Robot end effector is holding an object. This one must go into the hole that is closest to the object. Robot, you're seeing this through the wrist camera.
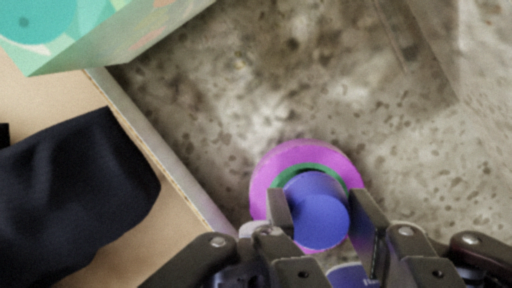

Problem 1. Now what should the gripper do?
Shift the object 2.1 mm left and 4.4 mm away from the camera. Then slide it straight in.
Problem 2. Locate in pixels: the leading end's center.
(312, 202)
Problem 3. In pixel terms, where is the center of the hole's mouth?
(307, 202)
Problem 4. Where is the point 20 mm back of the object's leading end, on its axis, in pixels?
(318, 221)
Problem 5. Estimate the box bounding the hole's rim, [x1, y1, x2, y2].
[271, 167, 343, 234]
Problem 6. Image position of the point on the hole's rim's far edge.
(318, 232)
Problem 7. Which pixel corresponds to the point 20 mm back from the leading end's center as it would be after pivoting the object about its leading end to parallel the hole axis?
(319, 221)
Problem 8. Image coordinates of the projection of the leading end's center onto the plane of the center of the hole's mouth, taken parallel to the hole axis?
(308, 193)
